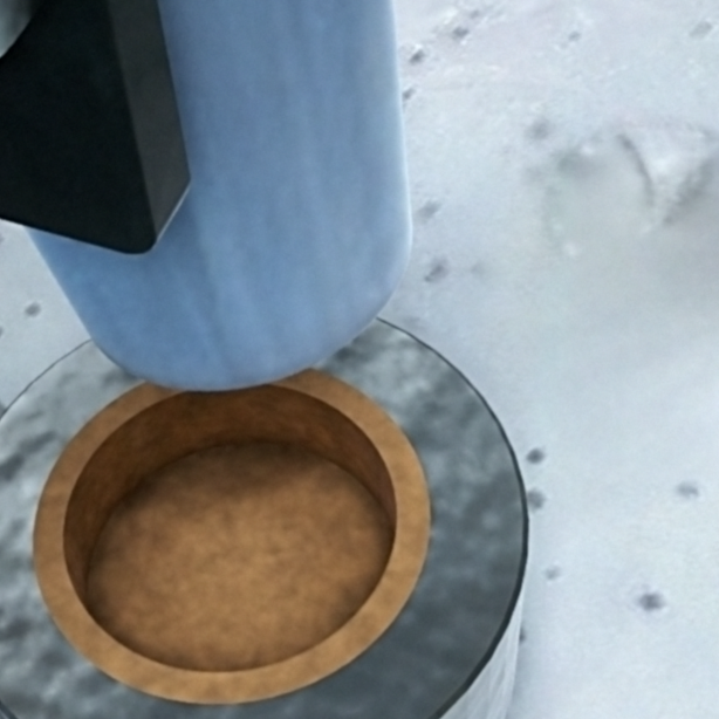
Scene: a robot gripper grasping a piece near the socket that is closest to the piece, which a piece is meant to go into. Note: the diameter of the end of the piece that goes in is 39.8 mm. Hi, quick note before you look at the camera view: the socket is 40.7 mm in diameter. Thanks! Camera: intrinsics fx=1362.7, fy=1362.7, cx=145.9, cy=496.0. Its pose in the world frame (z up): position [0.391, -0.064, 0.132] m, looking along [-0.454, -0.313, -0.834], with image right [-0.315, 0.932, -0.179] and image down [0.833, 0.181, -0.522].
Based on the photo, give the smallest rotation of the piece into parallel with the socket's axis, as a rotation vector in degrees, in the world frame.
[-7, 2, 0]

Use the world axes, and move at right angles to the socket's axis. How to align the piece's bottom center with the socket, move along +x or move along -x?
+x

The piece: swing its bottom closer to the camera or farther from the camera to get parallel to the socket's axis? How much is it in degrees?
5° farther

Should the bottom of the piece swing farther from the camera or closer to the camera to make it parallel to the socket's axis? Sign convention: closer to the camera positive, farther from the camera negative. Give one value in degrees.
-5

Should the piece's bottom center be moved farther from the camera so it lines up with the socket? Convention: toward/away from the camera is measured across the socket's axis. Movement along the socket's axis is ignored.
no

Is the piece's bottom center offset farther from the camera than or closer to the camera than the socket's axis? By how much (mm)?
17 mm farther

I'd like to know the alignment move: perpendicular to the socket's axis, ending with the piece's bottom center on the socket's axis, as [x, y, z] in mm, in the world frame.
[18.5, 0.2, 0.0]

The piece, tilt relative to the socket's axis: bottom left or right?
right

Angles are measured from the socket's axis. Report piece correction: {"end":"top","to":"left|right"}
{"end":"top","to":"right"}
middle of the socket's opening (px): x=226, y=518
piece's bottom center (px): x=243, y=264
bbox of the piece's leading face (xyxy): [83, 147, 414, 396]
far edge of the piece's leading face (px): x=219, y=157
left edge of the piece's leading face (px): x=83, y=313
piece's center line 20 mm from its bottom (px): x=197, y=125
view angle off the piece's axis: 47°
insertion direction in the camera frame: [0.18, 0.52, 0.83]
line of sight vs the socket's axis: 32°
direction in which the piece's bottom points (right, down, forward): [0.29, 0.57, 0.77]
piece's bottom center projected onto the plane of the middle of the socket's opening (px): x=266, y=395
